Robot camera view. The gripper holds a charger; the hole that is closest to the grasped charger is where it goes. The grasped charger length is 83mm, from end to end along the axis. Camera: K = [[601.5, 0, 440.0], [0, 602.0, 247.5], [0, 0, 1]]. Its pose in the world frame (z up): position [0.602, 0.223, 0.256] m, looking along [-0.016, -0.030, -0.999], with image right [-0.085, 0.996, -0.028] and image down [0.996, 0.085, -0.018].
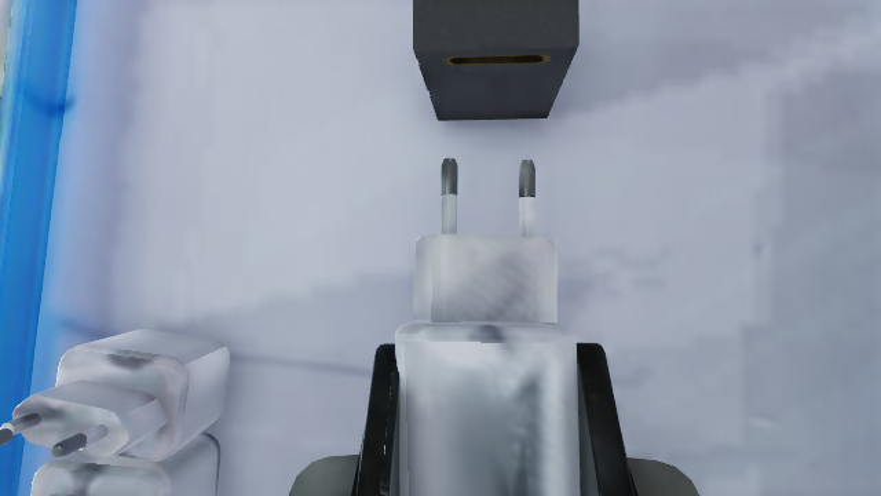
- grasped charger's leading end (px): (488, 158)
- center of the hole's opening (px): (496, 59)
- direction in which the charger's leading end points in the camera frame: [0.01, -0.99, 0.11]
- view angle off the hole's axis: 72°
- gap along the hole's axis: 0.0267 m
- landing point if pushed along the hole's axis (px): (487, 46)
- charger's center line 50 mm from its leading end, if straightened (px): (489, 370)
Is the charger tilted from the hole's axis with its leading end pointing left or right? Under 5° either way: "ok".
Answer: ok
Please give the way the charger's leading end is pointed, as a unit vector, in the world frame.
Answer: [-0.99, -0.07, -0.10]
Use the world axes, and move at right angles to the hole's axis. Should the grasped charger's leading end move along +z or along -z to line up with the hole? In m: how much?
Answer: -z, 0.0098 m
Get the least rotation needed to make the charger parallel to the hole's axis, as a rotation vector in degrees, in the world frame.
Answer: [0, 5, 1]
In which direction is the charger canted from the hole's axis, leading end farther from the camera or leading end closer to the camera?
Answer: farther
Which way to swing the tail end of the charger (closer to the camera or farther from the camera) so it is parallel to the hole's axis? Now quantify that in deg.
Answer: farther, 6°
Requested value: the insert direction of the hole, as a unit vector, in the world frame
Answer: [-1.00, -0.09, 0.00]
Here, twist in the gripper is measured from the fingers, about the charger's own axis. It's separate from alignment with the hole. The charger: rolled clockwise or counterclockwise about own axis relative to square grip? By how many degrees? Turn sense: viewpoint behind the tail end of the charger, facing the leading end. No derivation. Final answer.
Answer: clockwise, 4°
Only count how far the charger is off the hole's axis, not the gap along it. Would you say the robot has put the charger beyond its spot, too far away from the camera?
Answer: No
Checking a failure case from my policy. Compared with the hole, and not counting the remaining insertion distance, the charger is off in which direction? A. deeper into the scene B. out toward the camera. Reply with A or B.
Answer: B
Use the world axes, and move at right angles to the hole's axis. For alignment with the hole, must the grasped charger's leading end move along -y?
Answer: no
